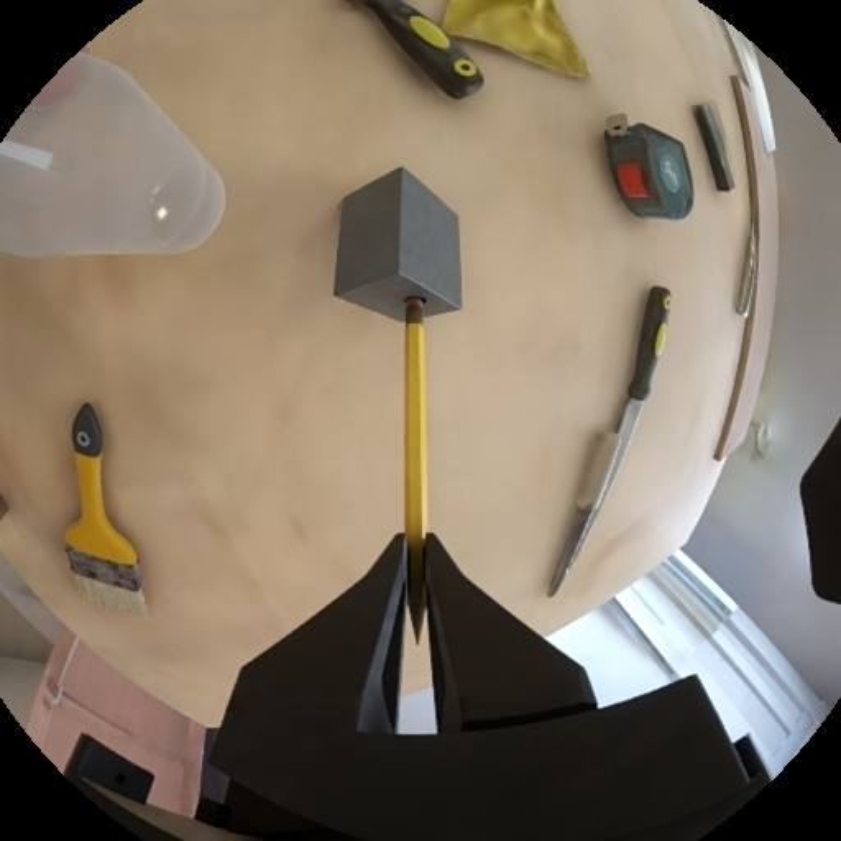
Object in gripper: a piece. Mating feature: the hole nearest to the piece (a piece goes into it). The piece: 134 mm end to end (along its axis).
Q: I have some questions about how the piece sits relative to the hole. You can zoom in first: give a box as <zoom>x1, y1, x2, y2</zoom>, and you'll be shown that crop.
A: <zoom>340, 240, 510, 410</zoom>
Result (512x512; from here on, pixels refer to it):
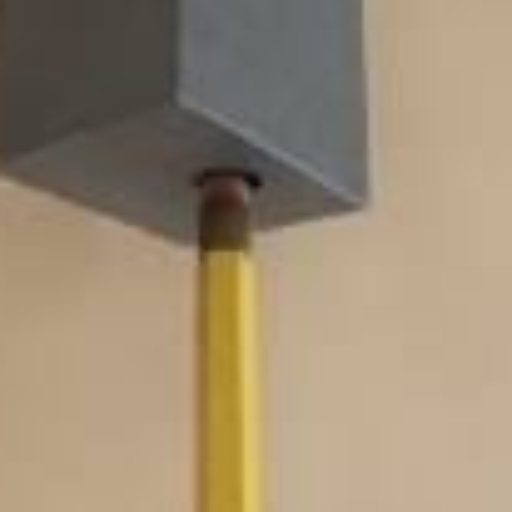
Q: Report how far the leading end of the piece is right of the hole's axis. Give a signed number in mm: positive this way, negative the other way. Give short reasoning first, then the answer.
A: Leading end at [224, 187], hole at [227, 182]
Gap along the axis ≈ 1.1 mm
Pushed straight in, it lands at [224, 180]
Its miss has a component of 2.7 px left
Scale that way ≈ 6.93 px/mm
Offset = 2.7 / 6.93 = 0.4 mm
Answer: -0.4
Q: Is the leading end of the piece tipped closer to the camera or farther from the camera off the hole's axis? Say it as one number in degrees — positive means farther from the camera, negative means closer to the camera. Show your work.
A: If it were straight, the piece would be seen about 68° from end-on
It's seen about 50° from end-on
Its back end leans 68 - 50 = 18° closer to the camera, so its leading end points farther from the camera
Answer: 18
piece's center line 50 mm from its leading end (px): [226, 505]
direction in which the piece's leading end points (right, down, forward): [-0.01, -0.94, 0.34]
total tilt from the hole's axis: 18 degrees
